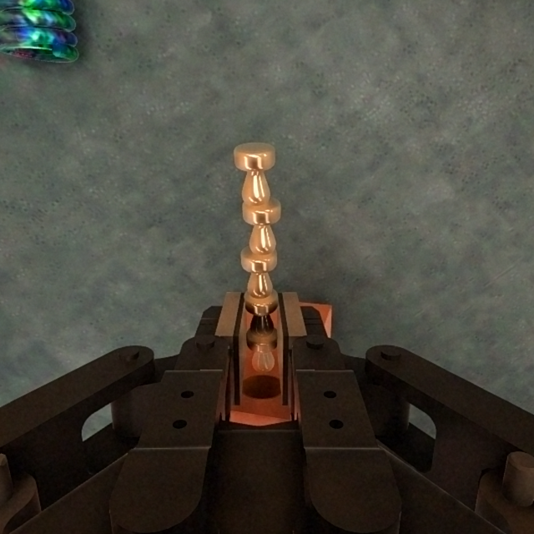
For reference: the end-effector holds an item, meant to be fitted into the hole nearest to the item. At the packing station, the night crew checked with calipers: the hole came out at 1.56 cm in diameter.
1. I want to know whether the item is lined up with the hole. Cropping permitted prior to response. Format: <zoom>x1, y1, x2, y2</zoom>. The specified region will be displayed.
<zoom>200, 260, 360, 420</zoom>
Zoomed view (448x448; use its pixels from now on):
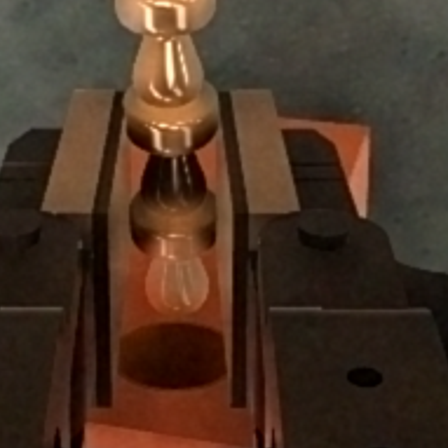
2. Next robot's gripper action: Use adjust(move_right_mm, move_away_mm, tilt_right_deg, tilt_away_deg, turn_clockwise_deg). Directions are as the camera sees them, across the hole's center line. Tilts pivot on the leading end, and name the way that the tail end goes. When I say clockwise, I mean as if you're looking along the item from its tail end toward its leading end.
adjust(-0.3, -3.6, 1, 14, 0)
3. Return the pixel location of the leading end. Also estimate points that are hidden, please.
(177, 300)
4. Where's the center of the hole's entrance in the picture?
(175, 354)
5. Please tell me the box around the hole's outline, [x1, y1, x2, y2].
[116, 323, 235, 389]
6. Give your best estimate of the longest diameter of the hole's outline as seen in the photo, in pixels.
119 px
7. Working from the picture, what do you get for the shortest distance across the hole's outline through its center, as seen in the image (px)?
65 px
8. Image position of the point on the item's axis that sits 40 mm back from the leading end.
(168, 46)
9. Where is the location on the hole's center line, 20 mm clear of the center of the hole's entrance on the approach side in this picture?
(174, 215)
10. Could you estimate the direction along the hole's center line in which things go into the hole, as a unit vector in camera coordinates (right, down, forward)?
[0.00, 0.95, 0.30]
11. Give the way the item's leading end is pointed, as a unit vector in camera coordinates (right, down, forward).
[0.02, 0.85, 0.52]
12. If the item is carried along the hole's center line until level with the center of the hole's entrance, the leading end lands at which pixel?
(177, 339)
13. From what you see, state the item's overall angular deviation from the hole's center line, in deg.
14.2°
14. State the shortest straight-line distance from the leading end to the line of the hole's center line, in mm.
4 mm
